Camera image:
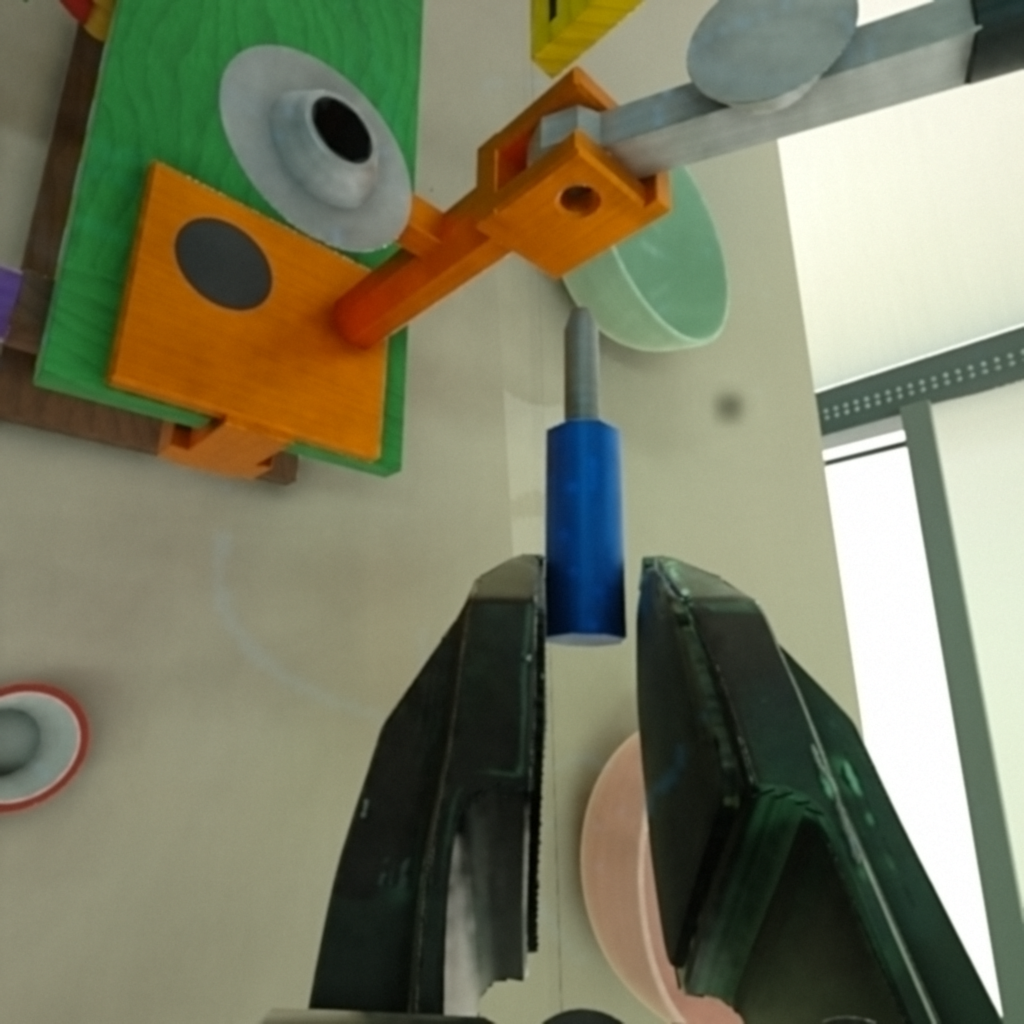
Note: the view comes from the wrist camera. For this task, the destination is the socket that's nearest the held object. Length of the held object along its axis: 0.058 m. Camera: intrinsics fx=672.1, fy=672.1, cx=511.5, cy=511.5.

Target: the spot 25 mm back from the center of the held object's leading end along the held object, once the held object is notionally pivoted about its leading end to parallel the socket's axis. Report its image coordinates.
(582, 442)
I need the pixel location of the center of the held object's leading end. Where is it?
(580, 311)
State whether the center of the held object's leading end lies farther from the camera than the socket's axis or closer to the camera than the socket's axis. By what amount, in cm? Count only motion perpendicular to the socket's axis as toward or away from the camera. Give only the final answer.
0.5 cm farther
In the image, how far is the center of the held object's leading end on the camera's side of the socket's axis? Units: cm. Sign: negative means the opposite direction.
-0.5
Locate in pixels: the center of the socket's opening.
(578, 201)
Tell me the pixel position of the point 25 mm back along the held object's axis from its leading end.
(582, 438)
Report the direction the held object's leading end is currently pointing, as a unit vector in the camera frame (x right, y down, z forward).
[0.02, -0.94, 0.33]
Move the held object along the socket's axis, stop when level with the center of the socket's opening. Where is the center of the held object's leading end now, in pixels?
(579, 222)
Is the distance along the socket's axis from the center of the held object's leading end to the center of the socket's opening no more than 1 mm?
No
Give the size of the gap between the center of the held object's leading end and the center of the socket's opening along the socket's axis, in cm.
1.9
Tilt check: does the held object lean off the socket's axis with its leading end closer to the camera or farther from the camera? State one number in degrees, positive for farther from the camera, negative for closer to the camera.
4
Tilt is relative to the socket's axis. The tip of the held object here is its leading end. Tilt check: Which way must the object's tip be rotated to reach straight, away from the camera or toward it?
The tip must be rotated 4° toward the camera.
